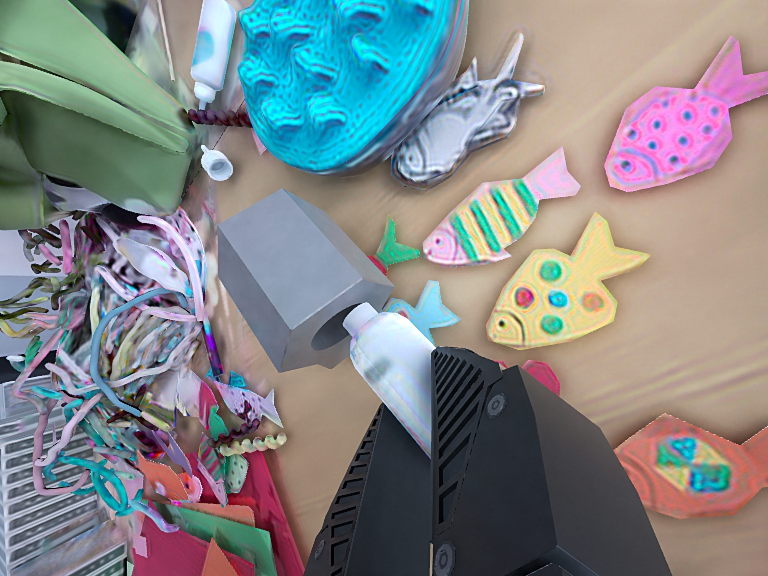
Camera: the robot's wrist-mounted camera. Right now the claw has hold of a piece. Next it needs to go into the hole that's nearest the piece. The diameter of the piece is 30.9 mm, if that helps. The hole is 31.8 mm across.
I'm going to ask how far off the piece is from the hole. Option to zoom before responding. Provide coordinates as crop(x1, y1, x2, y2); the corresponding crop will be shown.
crop(230, 210, 460, 440)
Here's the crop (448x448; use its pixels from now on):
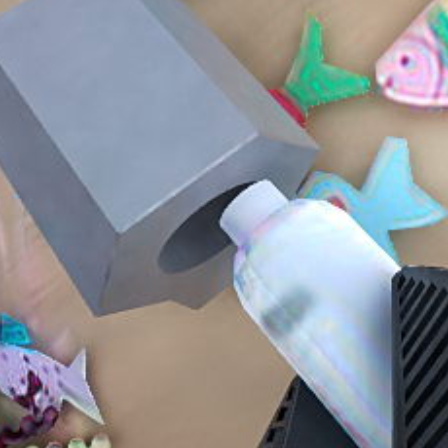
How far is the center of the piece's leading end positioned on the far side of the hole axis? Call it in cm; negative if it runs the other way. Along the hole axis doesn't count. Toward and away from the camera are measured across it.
-0.42
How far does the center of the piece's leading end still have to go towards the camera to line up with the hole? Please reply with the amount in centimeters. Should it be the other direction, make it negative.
-0.42
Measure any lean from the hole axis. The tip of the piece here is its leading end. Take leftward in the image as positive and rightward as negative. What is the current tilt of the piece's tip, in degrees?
2.2°
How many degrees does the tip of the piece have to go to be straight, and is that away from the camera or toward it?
1.7°, away from the camera
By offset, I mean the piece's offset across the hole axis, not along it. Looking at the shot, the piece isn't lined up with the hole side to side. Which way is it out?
Right
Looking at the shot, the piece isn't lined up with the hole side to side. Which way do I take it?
Left
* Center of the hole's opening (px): [215, 228]
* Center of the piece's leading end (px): [245, 203]
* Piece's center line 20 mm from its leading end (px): [302, 266]
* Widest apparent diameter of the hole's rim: 136 px
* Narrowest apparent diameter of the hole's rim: 48 px
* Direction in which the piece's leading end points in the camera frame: [-0.66, -0.67, 0.33]
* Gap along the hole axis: 0.15 cm
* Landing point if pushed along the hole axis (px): [242, 199]
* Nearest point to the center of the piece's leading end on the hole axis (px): [219, 233]
